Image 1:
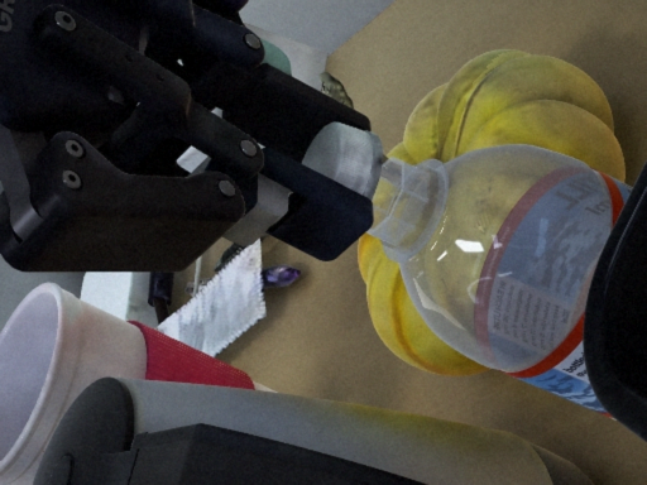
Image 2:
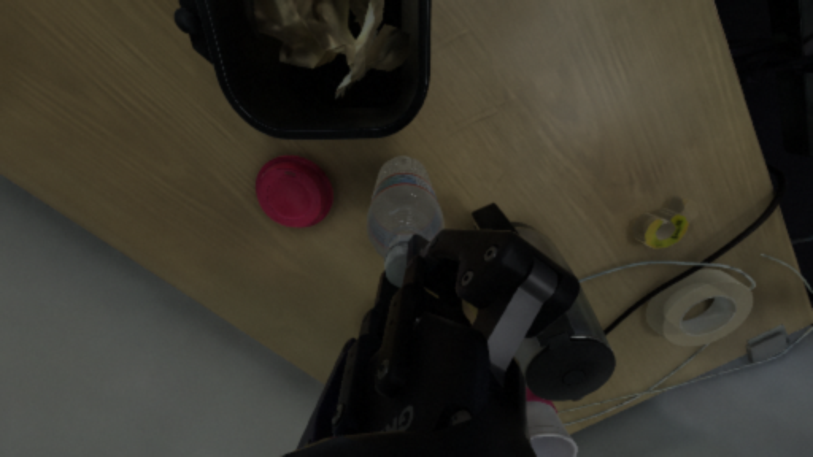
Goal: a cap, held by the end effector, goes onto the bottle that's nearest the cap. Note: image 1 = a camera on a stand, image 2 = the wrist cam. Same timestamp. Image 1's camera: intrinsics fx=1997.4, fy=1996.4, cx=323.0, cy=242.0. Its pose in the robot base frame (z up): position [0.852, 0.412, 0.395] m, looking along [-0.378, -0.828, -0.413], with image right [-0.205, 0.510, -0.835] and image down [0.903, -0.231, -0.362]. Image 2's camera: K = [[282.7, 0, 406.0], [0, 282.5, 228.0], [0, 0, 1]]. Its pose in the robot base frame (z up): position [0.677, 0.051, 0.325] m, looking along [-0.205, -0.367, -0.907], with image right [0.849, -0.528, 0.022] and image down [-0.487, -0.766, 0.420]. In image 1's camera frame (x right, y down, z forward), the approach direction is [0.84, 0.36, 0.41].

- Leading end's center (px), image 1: (356, 183)
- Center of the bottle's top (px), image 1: (381, 195)
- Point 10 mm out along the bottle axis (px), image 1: (351, 181)
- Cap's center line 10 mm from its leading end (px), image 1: (324, 171)
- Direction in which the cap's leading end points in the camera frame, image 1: [0.87, 0.31, 0.37]
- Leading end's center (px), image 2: (406, 260)
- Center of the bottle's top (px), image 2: (406, 253)
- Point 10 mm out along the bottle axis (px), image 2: (406, 261)
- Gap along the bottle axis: 8 mm
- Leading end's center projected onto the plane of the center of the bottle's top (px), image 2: (406, 254)
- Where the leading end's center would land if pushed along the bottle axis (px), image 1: (380, 194)

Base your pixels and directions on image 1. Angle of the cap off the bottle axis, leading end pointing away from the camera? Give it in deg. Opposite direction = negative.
-2

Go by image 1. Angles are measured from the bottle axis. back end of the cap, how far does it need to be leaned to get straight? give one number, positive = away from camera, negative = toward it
-2°

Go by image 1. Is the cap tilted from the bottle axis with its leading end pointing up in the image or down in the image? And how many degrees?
Up, 4 deg

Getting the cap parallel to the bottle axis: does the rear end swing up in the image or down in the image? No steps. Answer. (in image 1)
Up
